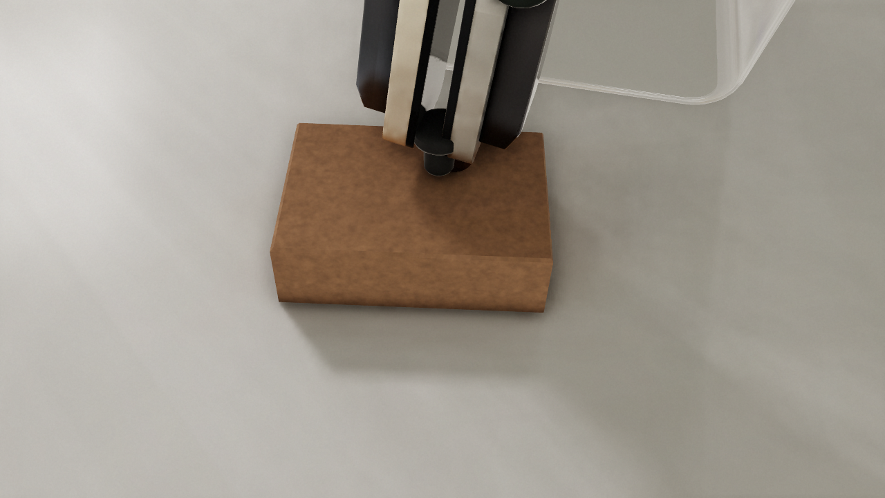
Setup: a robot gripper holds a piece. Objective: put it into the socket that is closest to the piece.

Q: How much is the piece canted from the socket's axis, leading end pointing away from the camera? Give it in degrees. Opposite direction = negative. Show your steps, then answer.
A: Leading end at (438, 167)
10 mm back along its center line: (440, 128)
If it were straight, that would be at (440, 128)
The difference has a component of 0.7 px towards the camera
At about 3.49 px/mm, that's 0.7 / 3.49 = 0.2 mm
Its top leans asin(0.2 / 10) = 1° that way, so its leading end points away from the camera
=> +1

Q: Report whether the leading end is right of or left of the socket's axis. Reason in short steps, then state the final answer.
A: Leading end at (438, 167), socket at (451, 156)
Gap along the axis ≈ 0.6 mm
Pushed straight in, it lands at (438, 169)
Its miss has a component of 12.5 px left
Scale that way ≈ 5.05 px/mm
Offset = 12.5 / 5.05 = 2.5 mm
=> Left

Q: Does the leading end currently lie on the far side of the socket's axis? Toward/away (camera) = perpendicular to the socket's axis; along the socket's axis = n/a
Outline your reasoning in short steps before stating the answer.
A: Leading end at (438, 167), socket at (451, 156)
Gap along the axis ≈ 0.6 mm
Pushed straight in, it lands at (438, 169)
Its miss has a component of 13.3 px towards the camera
Scale that way ≈ 3.43 px/mm
Offset = 13.3 / 3.43 = 3.9 mm
=> No
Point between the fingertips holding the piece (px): (440, 127)
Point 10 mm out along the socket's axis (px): (453, 117)
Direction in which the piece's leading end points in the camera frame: [-0.02, 0.65, 0.76]
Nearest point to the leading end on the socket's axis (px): (451, 154)
